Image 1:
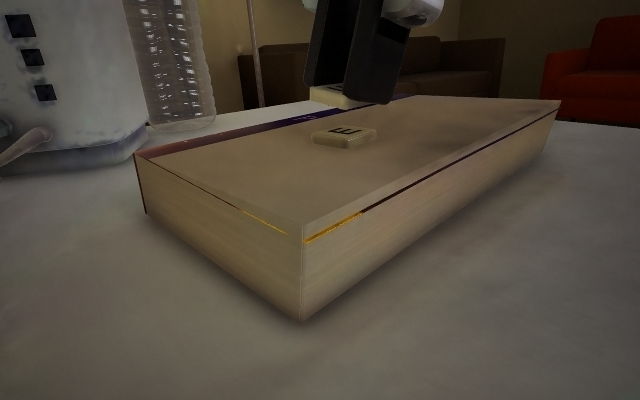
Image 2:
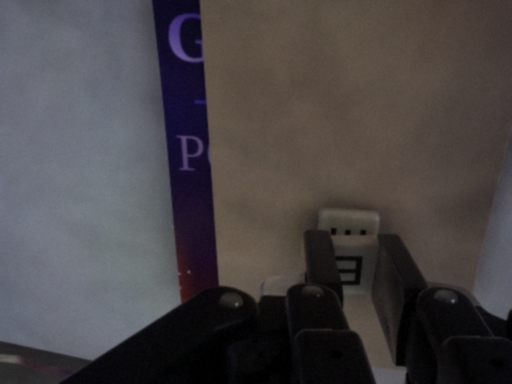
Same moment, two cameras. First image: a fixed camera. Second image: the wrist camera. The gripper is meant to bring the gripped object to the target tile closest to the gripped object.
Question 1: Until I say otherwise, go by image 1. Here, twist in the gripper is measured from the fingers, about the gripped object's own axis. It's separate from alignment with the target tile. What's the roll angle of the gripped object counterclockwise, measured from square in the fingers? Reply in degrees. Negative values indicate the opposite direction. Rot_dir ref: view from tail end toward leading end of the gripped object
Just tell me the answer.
3

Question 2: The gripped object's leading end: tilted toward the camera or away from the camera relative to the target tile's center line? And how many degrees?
6° away

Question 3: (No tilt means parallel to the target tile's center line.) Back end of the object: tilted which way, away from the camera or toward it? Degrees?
Toward the camera, 6°

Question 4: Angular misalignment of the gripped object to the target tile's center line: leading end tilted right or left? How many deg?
6° left

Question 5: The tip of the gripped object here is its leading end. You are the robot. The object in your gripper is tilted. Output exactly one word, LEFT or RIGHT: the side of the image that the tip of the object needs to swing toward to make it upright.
RIGHT

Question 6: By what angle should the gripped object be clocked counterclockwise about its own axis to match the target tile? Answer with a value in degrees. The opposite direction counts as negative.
0
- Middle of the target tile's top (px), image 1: [343, 131]
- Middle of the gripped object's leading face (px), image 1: [343, 101]
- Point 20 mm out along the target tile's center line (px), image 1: [341, 77]
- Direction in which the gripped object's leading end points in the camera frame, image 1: [-0.03, 0.88, 0.48]
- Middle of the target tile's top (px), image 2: [347, 239]
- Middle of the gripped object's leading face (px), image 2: [346, 260]
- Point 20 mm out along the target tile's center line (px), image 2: [345, 278]
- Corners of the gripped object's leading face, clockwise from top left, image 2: [316, 234], [380, 234], [374, 284], [313, 283]
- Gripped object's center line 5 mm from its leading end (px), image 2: [347, 270]
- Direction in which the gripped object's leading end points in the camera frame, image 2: [0.02, -0.52, 0.86]
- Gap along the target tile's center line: 0.011 m
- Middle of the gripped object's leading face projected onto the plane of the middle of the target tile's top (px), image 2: [347, 238]
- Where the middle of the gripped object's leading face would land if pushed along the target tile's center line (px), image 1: [344, 130]
